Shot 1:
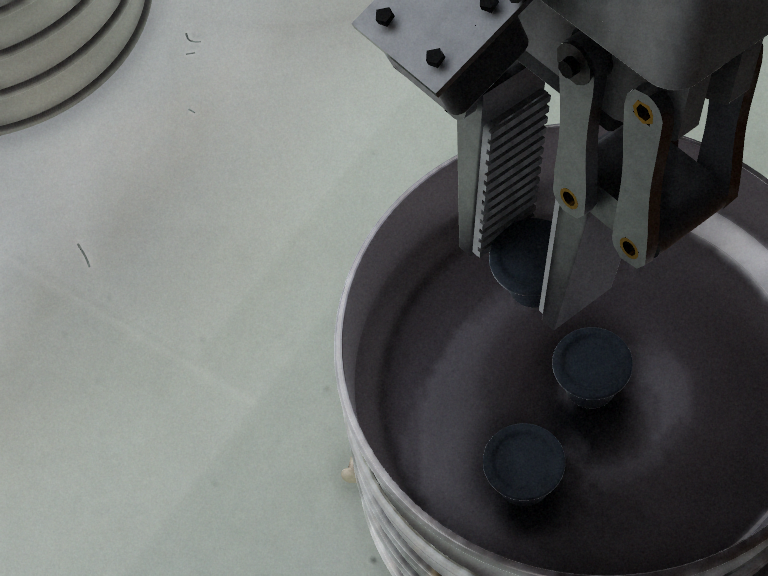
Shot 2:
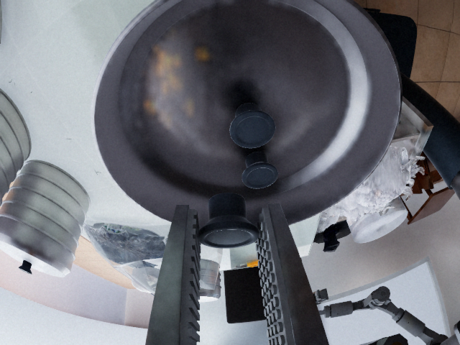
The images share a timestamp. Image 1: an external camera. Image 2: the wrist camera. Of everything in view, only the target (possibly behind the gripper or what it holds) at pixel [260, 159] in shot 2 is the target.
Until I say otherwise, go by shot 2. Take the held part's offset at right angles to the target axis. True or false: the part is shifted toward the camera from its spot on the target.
False
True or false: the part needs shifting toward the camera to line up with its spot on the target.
True
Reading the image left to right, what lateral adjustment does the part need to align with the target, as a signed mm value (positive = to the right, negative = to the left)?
+18 mm
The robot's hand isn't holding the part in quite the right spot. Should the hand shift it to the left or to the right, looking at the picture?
It should shift it to the right.
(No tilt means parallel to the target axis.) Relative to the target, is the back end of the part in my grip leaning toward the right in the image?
No
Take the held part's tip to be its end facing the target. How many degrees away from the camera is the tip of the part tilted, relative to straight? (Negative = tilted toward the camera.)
-4°
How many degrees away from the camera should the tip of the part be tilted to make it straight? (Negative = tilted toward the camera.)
4°
